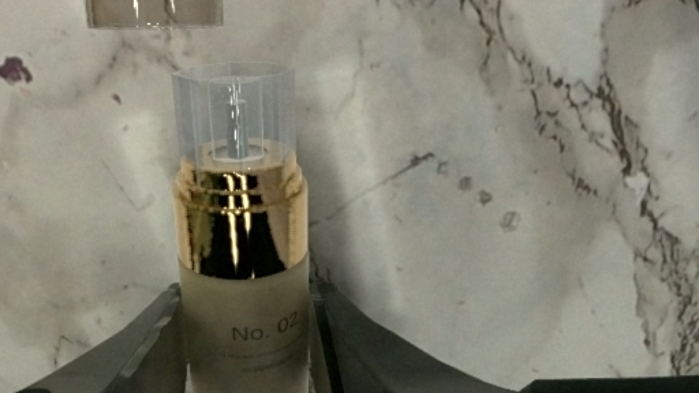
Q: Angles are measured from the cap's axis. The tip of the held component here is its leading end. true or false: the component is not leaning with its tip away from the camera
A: true
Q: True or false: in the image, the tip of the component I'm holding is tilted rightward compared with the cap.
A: False
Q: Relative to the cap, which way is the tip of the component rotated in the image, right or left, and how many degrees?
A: Left, 2 degrees
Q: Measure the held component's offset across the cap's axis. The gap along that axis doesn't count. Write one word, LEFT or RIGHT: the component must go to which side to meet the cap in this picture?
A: LEFT
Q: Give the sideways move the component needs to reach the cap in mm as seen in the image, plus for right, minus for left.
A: -17 mm
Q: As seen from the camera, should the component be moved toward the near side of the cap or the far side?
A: far
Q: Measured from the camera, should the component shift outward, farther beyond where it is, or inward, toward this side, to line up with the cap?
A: Outward
